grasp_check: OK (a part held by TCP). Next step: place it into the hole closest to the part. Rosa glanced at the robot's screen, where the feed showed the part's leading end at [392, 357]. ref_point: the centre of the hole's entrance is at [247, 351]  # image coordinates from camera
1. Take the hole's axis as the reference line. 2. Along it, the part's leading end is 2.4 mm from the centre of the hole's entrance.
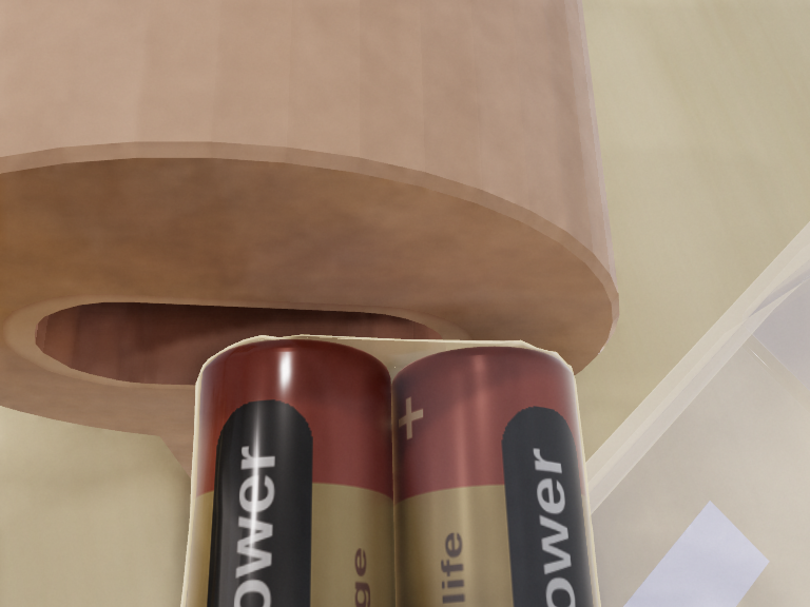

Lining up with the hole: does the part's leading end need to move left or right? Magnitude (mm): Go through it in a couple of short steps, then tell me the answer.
Leading end at [392, 357], hole at [247, 351]
Gap along the axis ≈ 2.4 mm
Pushed straight in, it lands at [391, 327]
Its miss has a component of 143.4 px right
Scale that way ≈ 12.56 px/mm
Offset = 143.4 / 12.56 = 11.4 mm
Answer: left, 11.4 mm
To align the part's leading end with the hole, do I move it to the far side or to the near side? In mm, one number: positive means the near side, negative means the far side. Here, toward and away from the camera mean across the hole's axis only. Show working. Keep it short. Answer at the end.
Leading end at [392, 357], hole at [247, 351]
Gap along the axis ≈ 2.4 mm
Pushed straight in, it lands at [391, 327]
Its miss has a component of 25.8 px to the near side
Scale that way ≈ 4.45 px/mm
Offset = 25.8 / 4.45 = 5.8 mm
Answer: -5.8
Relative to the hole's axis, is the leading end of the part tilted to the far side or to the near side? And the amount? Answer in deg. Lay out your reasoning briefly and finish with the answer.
If it were straight, the part would be seen about 70° from end-on
It's seen about 69° from end-on
Its back end leans 70 - 69 = 1° to the near side, so its leading end points to the far side
Answer: far side, 1°
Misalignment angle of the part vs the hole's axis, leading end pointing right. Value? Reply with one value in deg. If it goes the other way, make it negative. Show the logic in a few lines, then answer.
Leading end at [392, 357]
10 mm back along its center line: [395, 486]
If it were straight, that would be at [394, 487]
The difference has a component of 0.6 px right
At about 13.82 px/mm, that's 0.6 / 13.82 = 0.0 mm
Its back end leans asin(0.0 / 10) = 0° that way
Answer: 0
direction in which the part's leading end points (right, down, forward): [-0.03, -0.91, 0.41]
